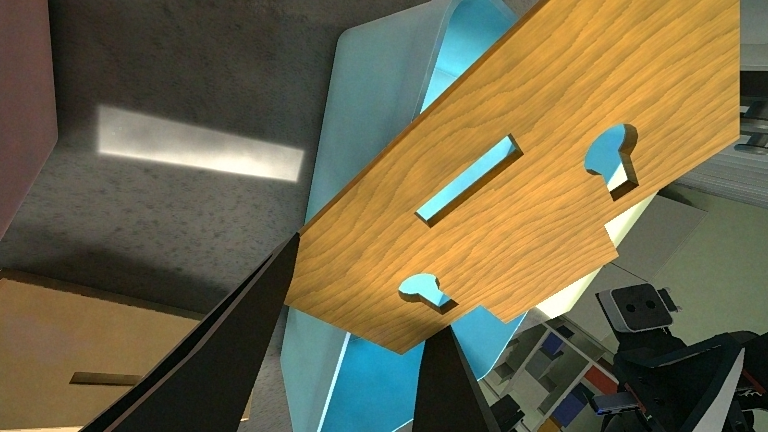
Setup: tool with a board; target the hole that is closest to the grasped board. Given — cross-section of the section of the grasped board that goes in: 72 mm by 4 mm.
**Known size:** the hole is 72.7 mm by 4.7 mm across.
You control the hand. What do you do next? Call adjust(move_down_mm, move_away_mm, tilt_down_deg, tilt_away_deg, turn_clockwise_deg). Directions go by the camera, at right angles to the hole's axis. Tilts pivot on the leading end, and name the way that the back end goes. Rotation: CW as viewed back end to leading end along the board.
adjust(-0.8, 2.6, 14, 3, -12)
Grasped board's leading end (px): (338, 323)
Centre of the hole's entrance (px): (165, 382)
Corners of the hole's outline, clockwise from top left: (75, 371), (230, 381), (228, 389), (68, 384)
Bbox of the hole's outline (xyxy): [68, 371, 230, 389]
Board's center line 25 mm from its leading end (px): (387, 285)
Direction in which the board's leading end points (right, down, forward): [-0.73, 0.63, 0.29]
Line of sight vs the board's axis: 53°
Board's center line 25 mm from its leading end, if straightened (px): (397, 302)
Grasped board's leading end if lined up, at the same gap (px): (341, 319)
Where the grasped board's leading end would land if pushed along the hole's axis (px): (159, 386)
